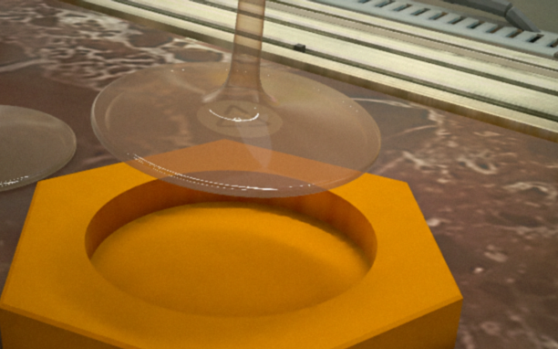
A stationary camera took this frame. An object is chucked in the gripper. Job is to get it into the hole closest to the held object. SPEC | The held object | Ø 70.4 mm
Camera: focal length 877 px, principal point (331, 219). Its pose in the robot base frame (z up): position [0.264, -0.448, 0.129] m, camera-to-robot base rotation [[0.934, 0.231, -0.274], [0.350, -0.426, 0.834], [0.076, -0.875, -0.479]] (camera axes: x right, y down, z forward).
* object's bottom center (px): (239, 125)
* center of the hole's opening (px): (234, 233)
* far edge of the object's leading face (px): (241, 70)
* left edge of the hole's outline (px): (86, 229)
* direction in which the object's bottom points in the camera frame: [-0.15, 0.85, 0.51]
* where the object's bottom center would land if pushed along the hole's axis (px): (236, 227)
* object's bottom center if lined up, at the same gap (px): (236, 130)
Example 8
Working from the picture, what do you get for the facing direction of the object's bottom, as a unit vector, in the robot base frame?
[-0.08, 0.01, -1.00]
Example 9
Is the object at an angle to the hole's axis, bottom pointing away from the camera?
yes
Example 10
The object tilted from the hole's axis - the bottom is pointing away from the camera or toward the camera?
away
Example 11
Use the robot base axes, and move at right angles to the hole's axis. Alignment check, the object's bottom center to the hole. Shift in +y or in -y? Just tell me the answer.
-y
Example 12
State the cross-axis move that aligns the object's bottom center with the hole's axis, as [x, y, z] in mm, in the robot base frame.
[0.8, -3.2, 0.0]
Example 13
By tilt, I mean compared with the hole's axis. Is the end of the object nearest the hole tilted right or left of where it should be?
left
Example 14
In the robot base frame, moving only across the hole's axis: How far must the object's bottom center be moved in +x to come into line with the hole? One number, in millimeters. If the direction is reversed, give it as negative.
0.8
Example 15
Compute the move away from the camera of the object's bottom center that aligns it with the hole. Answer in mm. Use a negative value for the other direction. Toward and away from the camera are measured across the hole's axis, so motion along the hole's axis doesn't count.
-3.2
